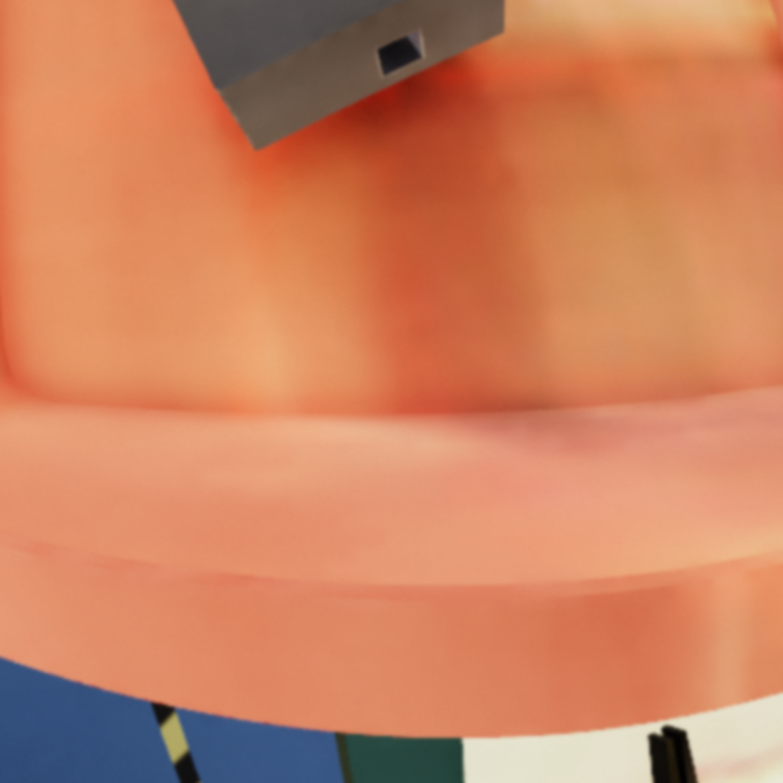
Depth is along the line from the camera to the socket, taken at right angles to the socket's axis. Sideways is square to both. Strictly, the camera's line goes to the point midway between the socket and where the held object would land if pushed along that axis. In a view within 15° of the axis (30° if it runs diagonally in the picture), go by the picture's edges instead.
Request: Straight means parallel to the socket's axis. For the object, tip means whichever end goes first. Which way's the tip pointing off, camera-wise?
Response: Away from the camera.
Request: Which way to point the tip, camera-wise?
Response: Toward the camera.
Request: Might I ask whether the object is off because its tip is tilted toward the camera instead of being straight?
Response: No
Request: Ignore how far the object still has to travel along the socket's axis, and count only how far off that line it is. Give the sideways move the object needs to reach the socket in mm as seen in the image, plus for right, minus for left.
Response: +5.4 mm
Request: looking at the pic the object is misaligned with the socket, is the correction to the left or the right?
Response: to the right
